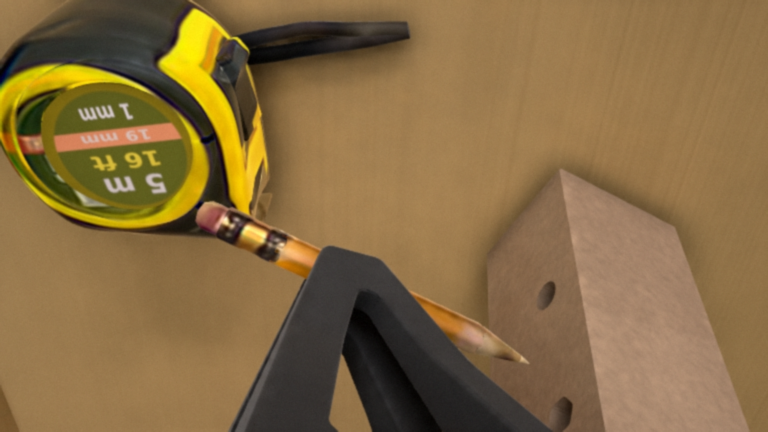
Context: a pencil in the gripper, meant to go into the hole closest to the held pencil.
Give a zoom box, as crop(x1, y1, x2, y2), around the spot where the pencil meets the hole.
crop(390, 182, 640, 432)
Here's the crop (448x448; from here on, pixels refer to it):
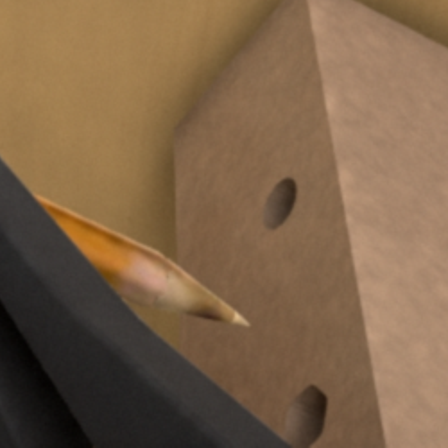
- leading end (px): (251, 326)
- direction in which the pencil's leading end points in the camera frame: [0.88, 0.44, 0.18]
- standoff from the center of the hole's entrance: 10 mm
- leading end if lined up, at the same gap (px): (241, 392)
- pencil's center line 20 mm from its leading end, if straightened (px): (119, 268)
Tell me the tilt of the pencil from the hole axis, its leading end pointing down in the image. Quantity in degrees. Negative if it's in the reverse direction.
+2
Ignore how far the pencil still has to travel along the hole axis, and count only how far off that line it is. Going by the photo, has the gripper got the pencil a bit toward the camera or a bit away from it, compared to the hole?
A bit away from the camera, 4 mm.
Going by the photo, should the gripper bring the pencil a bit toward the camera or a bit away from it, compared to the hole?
A bit toward the camera, 4 mm.
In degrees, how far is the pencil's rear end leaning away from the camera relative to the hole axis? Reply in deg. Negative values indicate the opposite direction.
+2
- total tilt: 2°
